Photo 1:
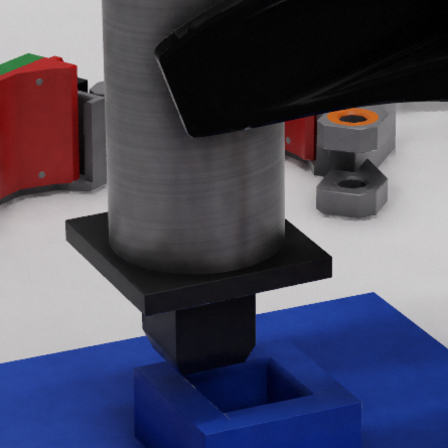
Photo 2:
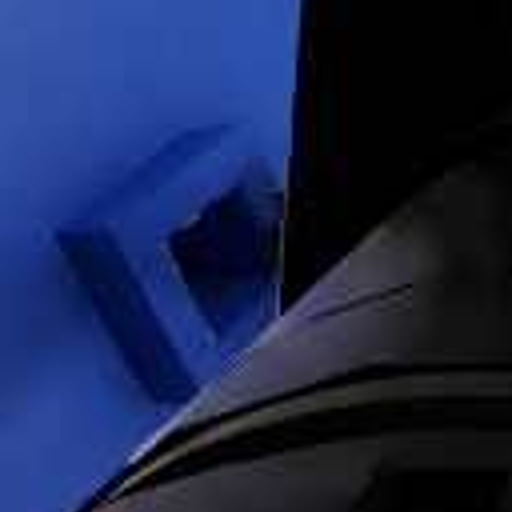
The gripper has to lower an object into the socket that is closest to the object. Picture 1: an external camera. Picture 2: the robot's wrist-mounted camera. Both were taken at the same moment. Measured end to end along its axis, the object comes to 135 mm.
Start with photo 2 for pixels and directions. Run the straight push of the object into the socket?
No. Move the object 2.1 mm down in the image and 10.9 mm towards the camera. Then guide it straight in.
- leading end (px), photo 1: [199, 356]
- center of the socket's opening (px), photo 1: [246, 384]
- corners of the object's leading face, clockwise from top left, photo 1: [150, 348], [217, 334], [248, 363], [180, 378]
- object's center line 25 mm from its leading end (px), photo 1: [197, 257]
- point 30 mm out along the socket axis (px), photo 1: [247, 265]
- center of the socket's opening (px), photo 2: [228, 261]
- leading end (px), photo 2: [296, 246]
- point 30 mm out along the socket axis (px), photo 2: [346, 256]
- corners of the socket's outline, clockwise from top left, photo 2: [163, 244], [238, 179], [286, 275], [218, 344]
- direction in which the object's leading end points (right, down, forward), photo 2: [-0.79, 0.04, 0.61]
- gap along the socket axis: 7.6 mm
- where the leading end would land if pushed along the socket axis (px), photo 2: [268, 248]
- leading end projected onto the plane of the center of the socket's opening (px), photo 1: [199, 385]

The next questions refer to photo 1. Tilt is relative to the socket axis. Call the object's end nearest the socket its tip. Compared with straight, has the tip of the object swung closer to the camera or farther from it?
farther

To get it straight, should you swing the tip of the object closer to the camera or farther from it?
closer
